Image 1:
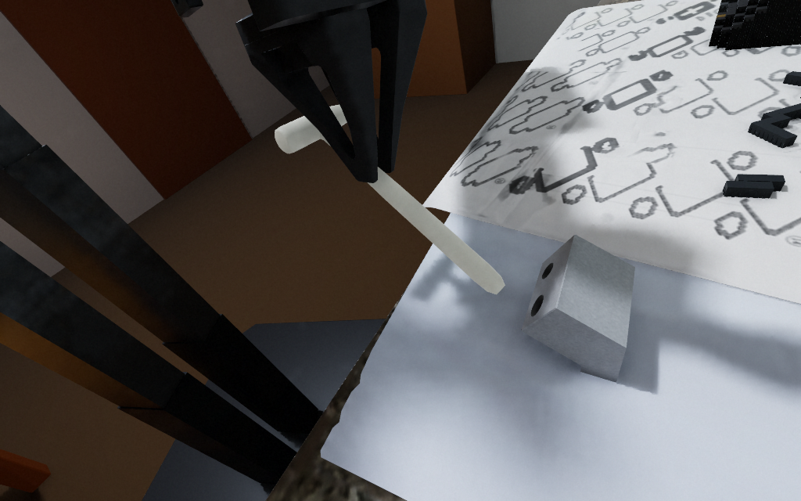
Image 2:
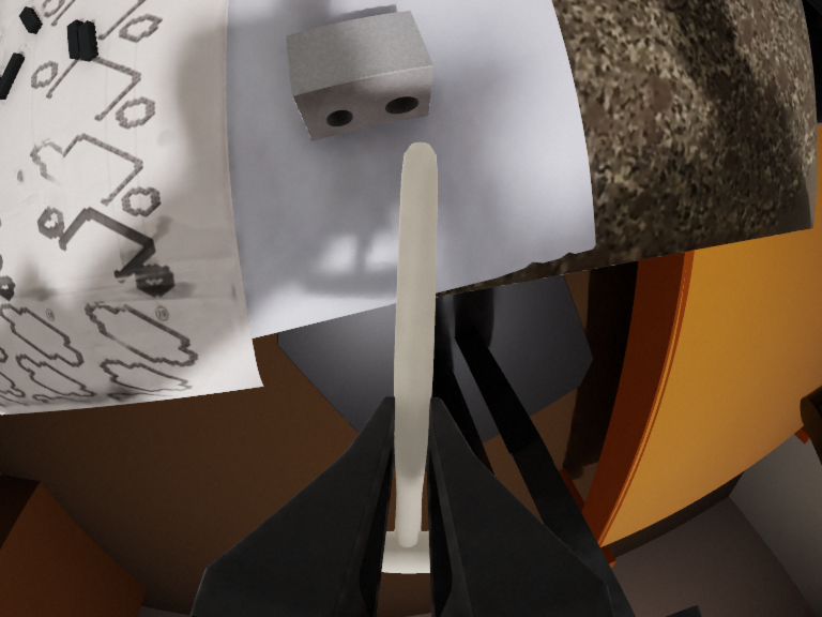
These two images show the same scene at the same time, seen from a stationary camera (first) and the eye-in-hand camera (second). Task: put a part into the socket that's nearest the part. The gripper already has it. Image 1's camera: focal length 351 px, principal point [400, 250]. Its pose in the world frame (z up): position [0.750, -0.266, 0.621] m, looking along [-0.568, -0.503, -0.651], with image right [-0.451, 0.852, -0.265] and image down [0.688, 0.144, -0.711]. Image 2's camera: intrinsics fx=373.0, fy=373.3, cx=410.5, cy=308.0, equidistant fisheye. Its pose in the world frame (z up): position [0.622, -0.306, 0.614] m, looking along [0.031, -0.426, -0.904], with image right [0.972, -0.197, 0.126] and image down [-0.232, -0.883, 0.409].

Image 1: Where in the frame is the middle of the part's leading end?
[500, 289]

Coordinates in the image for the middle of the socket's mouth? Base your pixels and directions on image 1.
[537, 305]

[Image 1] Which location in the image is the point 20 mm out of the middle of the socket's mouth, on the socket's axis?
[501, 285]

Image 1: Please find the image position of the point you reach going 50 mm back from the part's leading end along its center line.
[427, 224]

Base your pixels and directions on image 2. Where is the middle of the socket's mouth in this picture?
[402, 105]

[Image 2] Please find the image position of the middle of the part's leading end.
[420, 145]

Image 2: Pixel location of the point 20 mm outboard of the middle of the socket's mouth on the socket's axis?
[414, 148]

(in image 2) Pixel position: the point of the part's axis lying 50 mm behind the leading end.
[416, 284]

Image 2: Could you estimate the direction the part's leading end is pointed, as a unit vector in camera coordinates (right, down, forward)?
[0.03, -0.99, 0.13]

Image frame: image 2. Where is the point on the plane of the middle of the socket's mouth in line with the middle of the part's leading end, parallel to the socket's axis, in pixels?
[407, 105]

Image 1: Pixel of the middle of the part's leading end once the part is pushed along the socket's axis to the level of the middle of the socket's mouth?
[535, 309]

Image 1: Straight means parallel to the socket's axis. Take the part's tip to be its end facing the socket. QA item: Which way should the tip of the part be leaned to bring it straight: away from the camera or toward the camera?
The tip should be leaned 9° away from the camera.

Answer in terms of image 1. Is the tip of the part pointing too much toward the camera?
Yes

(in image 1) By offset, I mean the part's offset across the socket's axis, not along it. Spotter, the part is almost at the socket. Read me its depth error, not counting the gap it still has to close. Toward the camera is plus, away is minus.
+0.9 mm

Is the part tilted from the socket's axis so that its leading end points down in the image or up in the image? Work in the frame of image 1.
down

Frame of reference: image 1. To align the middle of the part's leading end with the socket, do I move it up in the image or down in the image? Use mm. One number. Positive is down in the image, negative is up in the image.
-2.1

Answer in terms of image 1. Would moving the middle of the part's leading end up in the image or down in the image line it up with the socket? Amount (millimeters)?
up, 2.1 mm

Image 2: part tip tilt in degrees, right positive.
15

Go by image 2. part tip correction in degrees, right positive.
-15
